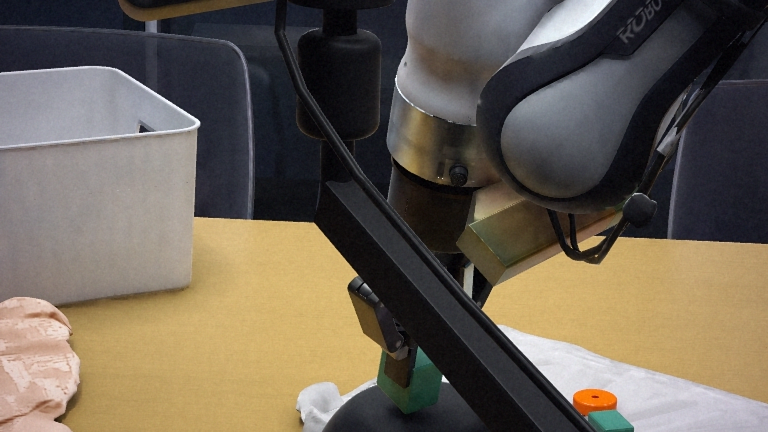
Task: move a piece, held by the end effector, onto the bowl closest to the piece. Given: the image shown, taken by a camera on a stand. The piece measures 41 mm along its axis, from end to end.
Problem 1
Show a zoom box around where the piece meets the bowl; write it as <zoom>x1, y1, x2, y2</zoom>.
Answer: <zoom>250, 112, 570, 432</zoom>
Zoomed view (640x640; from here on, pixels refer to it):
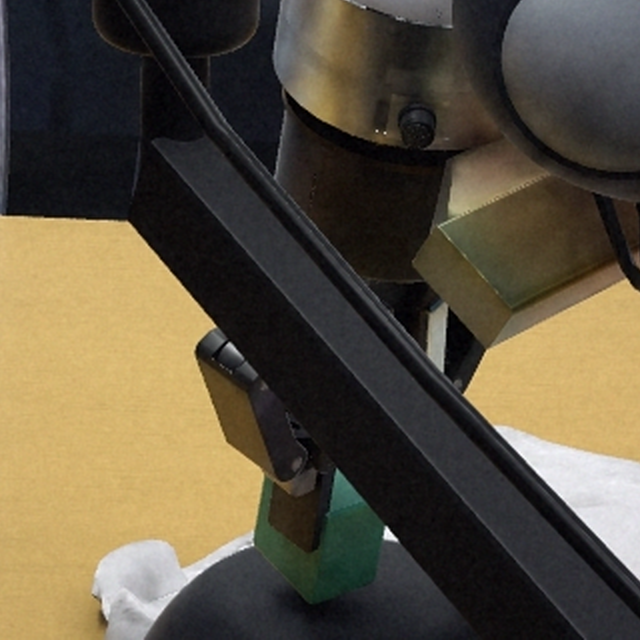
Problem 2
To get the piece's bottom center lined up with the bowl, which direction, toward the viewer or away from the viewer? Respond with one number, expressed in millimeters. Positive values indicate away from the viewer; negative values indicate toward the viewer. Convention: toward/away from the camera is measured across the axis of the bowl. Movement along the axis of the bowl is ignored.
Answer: 14.3
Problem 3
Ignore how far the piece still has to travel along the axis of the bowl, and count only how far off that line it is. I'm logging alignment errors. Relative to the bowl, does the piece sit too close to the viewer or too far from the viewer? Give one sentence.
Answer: It sits too close to the viewer.
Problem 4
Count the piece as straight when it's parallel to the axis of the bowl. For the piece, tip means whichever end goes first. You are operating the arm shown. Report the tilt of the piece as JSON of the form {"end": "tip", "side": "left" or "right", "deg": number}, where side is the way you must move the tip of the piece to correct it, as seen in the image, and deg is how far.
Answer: {"end": "tip", "side": "right", "deg": 7}
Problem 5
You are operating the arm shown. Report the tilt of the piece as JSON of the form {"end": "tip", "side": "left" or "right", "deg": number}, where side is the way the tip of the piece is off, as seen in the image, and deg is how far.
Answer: {"end": "tip", "side": "left", "deg": 7}
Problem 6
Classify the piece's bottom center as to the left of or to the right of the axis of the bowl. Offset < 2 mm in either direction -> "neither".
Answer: Left
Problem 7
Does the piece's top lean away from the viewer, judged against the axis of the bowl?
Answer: No
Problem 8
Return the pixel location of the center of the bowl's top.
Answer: x=345, y=582
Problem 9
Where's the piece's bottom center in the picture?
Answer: x=312, y=564
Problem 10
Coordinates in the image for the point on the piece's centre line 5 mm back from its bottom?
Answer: x=314, y=553
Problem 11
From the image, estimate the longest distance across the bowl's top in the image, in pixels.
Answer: 257
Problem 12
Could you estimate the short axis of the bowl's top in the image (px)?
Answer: 101
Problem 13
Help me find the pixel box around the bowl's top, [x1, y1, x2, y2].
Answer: [216, 533, 473, 635]
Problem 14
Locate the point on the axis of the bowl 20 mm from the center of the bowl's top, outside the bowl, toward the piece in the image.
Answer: x=346, y=530
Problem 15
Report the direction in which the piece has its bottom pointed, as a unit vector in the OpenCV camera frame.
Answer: [-0.14, 0.81, 0.57]
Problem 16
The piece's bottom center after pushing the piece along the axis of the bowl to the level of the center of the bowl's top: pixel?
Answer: x=311, y=597
